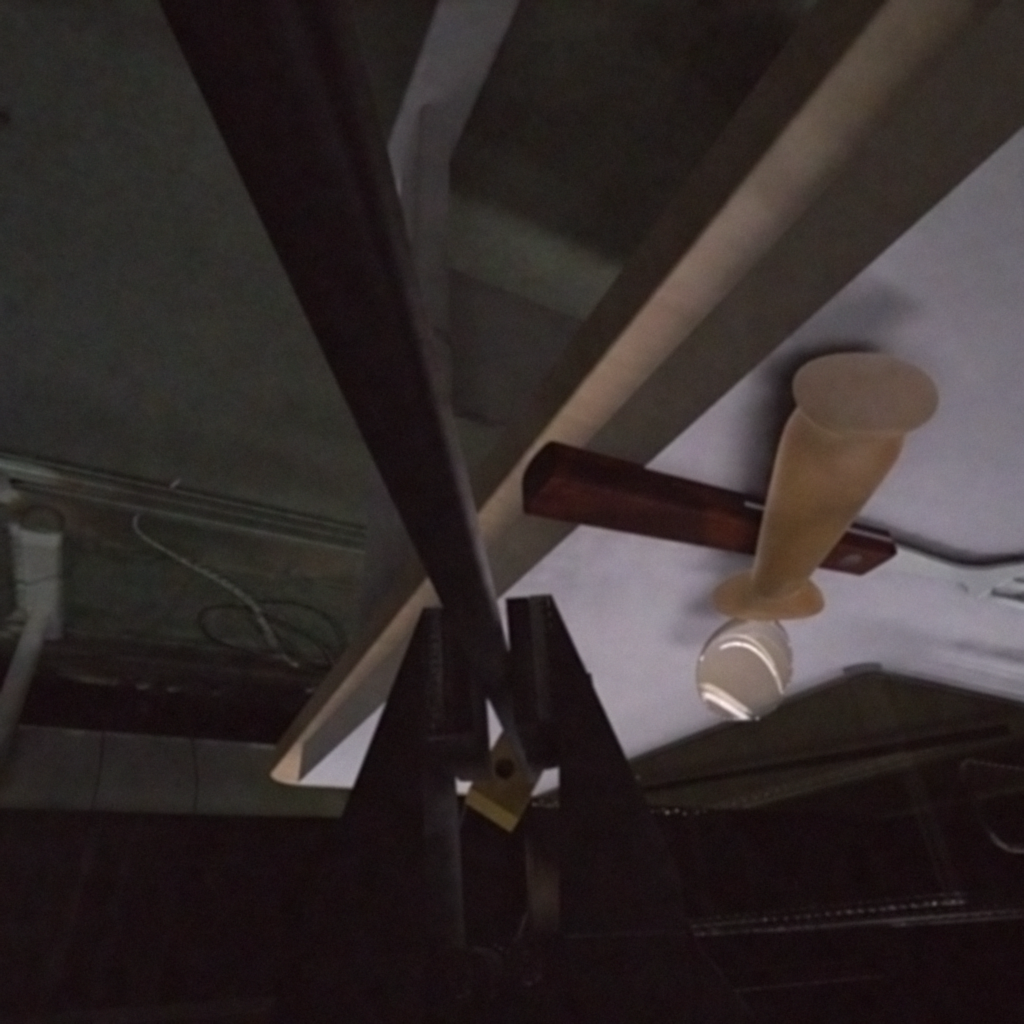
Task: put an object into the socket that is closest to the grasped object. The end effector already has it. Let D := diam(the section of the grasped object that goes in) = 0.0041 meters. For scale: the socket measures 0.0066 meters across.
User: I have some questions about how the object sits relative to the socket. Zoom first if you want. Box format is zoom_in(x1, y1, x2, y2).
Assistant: zoom_in(490, 730, 600, 840)
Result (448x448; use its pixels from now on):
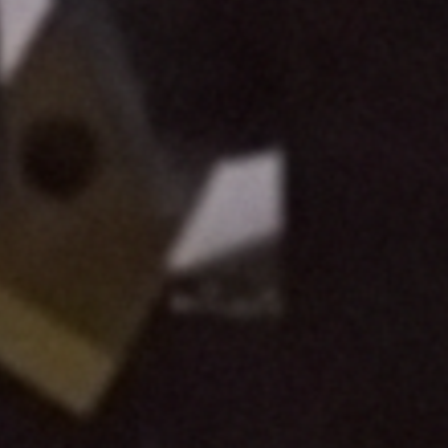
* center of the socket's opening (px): (59, 154)
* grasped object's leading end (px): (170, 191)
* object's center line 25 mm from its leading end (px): (154, 145)
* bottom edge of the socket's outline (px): (59, 198)
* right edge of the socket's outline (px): (101, 156)
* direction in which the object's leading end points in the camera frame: [0.07, 0.48, 0.87]
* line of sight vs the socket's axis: 14 degrees

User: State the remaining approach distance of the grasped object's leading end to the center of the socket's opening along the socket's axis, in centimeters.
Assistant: Hard to tell when looking along the axis: roughly 0.00 to 1.00 cm. A side view would help.
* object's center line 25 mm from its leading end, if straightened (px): (216, 109)
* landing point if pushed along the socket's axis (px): (167, 196)

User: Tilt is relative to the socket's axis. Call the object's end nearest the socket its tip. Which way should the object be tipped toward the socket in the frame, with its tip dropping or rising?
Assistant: dropping

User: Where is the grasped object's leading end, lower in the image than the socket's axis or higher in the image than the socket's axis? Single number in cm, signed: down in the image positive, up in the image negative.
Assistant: 0.30
